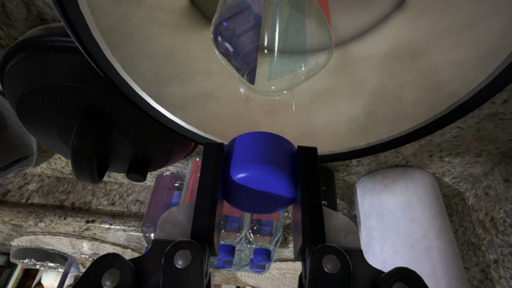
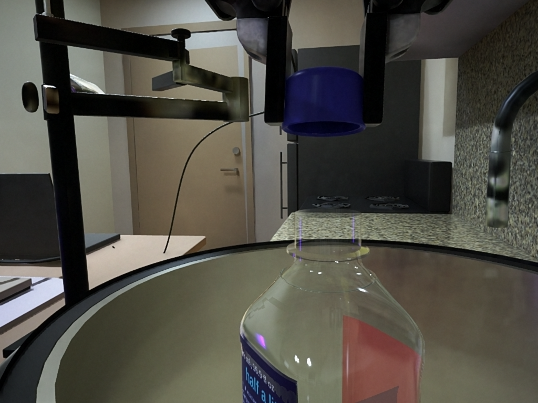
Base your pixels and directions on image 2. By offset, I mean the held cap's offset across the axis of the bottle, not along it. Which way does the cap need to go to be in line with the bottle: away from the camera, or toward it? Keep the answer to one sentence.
It needs to go toward the camera.
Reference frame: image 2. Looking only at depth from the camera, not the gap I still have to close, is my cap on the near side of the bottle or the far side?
It's on the far side.
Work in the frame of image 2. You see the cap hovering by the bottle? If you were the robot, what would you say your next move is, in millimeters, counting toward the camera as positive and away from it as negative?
+1.9 mm
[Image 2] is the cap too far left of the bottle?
yes
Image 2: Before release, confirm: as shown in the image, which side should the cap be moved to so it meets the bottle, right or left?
Right
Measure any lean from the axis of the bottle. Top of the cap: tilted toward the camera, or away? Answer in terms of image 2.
Away
